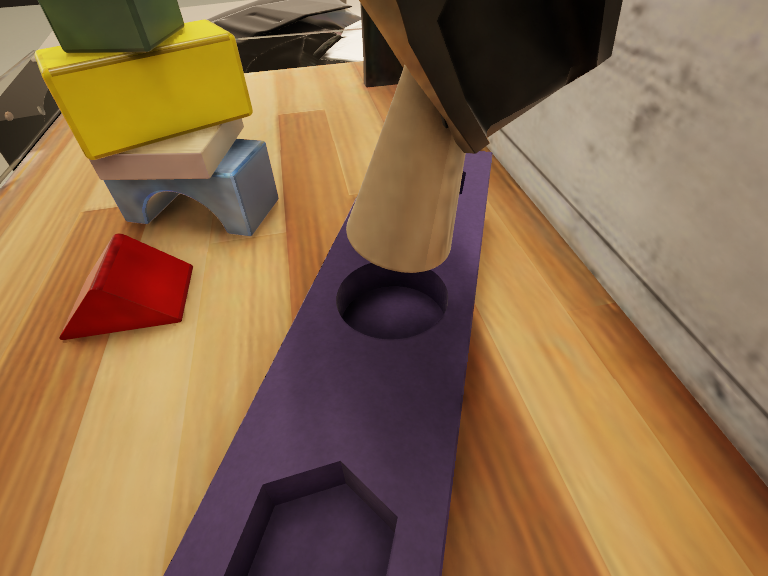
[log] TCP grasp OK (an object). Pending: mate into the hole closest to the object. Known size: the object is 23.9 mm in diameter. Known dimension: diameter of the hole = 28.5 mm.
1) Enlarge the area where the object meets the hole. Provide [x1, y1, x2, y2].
[190, 20, 550, 380]
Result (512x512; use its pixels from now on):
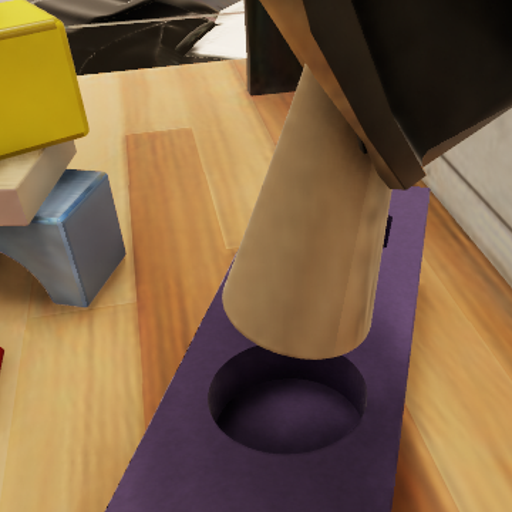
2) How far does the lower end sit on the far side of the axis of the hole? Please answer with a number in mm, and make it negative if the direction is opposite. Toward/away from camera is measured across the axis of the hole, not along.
0.4
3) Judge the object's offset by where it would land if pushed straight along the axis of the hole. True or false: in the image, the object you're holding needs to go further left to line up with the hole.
True
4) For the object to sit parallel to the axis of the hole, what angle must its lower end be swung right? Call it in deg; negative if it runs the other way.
12
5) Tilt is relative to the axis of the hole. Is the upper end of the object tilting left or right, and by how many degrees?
Right, 12 degrees
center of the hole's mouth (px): (287, 392)
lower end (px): (296, 309)
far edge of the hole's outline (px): (286, 340)
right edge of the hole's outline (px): (367, 390)
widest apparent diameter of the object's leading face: 150 px
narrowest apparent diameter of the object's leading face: 92 px
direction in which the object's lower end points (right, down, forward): [-0.18, 0.70, 0.70]
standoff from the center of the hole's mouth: 18.1 mm
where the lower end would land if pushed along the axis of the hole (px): (297, 390)
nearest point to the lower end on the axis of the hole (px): (284, 311)
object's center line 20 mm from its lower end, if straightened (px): (294, 192)
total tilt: 12°
